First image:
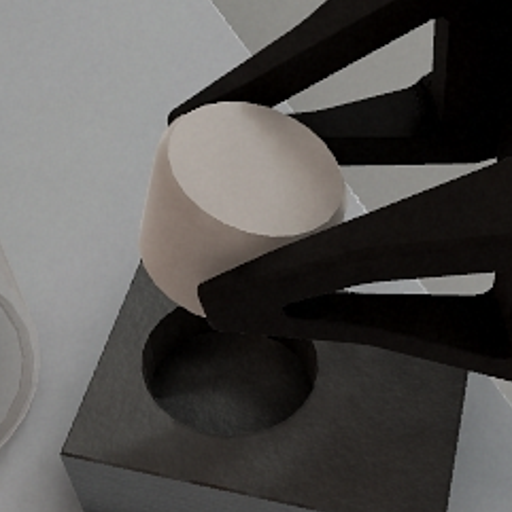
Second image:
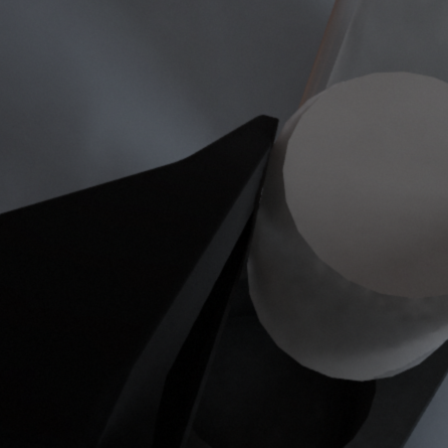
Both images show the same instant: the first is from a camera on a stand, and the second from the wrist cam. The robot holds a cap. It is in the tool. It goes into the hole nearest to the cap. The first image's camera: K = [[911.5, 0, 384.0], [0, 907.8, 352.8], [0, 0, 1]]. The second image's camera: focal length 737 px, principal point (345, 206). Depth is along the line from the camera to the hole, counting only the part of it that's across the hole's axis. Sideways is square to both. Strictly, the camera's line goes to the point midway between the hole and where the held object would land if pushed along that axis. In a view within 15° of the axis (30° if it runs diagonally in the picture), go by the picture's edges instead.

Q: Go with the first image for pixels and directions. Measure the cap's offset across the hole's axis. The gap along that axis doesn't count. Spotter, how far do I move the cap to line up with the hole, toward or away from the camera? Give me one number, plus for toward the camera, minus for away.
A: +5 mm
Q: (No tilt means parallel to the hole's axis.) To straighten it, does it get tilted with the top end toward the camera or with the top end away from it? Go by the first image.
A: Top away
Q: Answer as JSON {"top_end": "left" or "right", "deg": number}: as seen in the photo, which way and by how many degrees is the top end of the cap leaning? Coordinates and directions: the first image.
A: {"top_end": "right", "deg": 13.4}
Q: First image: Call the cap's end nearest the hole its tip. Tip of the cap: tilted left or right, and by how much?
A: Left by 13.4°
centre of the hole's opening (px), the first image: (230, 361)
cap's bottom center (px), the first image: (228, 252)
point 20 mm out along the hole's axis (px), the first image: (229, 317)
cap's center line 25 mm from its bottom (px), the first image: (255, 180)
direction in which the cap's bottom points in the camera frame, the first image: [-0.35, 0.47, 0.81]
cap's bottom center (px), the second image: (360, 266)
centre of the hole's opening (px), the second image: (278, 364)
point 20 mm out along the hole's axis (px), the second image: (304, 312)
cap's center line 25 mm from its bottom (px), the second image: (399, 193)
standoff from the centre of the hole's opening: 38 mm
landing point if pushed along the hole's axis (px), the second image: (299, 373)
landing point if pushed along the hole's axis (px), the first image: (231, 345)
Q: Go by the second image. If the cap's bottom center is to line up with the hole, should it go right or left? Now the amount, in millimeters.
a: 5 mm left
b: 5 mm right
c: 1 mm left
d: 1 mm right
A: a
